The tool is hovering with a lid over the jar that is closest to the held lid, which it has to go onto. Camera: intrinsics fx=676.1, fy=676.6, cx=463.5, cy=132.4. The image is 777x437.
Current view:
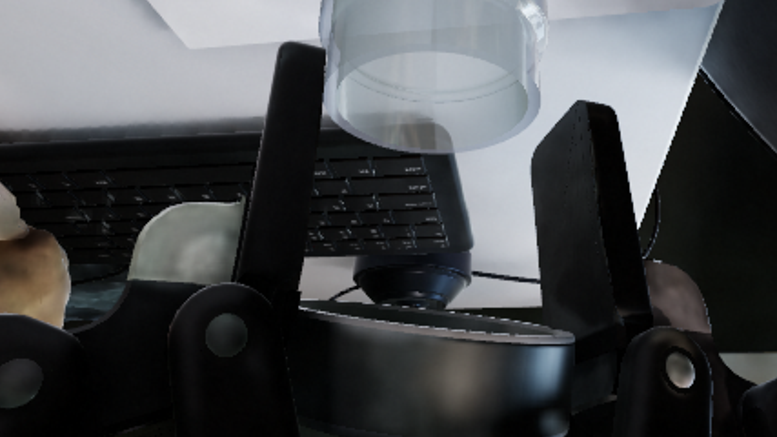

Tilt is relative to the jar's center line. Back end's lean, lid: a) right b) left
b
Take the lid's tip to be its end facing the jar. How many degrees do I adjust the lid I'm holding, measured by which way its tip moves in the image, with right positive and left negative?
-6°
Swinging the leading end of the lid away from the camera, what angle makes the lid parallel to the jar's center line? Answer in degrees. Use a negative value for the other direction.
16
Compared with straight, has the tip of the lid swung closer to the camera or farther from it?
closer
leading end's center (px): x=427, y=316
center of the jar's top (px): x=432, y=107
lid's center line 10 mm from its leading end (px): x=418, y=386
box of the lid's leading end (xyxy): [275, 298, 575, 337]
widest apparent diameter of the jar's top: 218 px
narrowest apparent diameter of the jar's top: 111 px
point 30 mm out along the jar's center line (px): x=428, y=272
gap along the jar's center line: 3.7 cm
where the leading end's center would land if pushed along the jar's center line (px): x=432, y=105
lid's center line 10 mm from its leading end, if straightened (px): x=425, y=386
